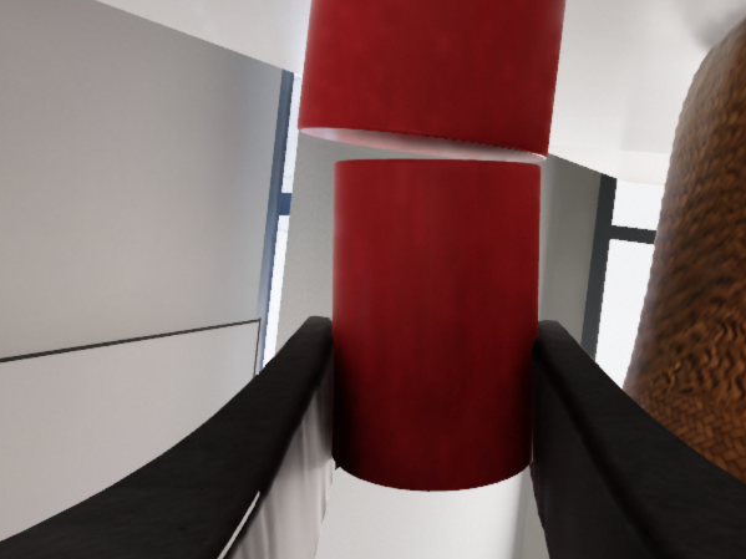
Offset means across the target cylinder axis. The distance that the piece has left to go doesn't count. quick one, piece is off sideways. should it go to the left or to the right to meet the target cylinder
to the left

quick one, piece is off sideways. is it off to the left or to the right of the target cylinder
to the right

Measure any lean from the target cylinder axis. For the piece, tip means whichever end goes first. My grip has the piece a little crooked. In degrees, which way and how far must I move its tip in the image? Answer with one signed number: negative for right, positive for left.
-6°

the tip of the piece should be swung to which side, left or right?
right
